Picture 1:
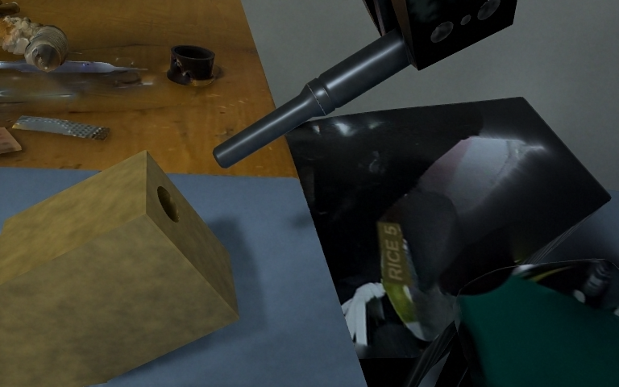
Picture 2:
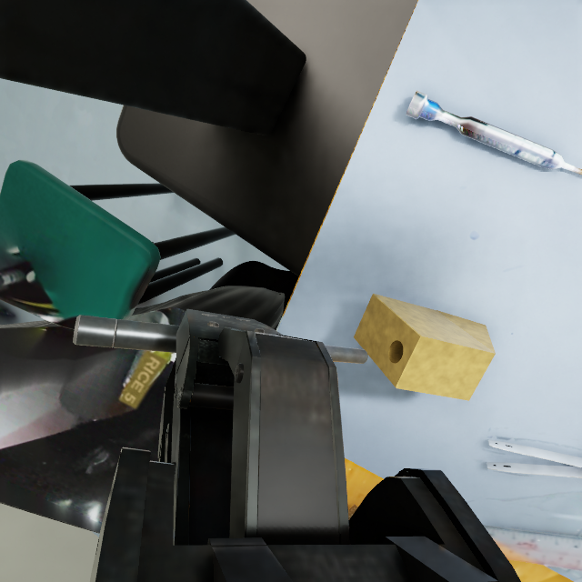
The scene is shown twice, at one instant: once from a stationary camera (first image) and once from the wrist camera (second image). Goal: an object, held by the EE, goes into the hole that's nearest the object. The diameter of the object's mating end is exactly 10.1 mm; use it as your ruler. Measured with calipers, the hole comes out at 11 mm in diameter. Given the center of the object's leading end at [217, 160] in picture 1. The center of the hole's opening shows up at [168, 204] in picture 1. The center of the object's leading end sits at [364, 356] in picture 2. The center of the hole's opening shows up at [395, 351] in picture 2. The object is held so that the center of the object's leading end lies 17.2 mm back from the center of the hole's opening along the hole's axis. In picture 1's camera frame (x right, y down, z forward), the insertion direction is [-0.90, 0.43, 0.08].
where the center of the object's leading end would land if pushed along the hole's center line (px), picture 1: [162, 187]
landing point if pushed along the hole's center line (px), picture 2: [395, 362]
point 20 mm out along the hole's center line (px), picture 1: [233, 172]

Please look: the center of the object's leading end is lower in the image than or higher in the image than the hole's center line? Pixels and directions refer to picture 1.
higher
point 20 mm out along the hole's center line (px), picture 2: [360, 344]
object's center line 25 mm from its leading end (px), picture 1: [296, 111]

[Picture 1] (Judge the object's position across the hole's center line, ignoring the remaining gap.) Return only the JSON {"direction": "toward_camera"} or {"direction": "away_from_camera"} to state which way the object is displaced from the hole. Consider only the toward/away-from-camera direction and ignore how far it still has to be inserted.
{"direction": "away_from_camera"}

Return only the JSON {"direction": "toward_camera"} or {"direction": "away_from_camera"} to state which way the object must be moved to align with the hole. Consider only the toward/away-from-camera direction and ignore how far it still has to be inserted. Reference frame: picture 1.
{"direction": "toward_camera"}
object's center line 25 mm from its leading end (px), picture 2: [316, 352]

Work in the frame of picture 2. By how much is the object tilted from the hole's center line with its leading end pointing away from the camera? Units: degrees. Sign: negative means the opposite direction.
2

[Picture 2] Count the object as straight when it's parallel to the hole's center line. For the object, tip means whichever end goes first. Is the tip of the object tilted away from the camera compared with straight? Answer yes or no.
yes
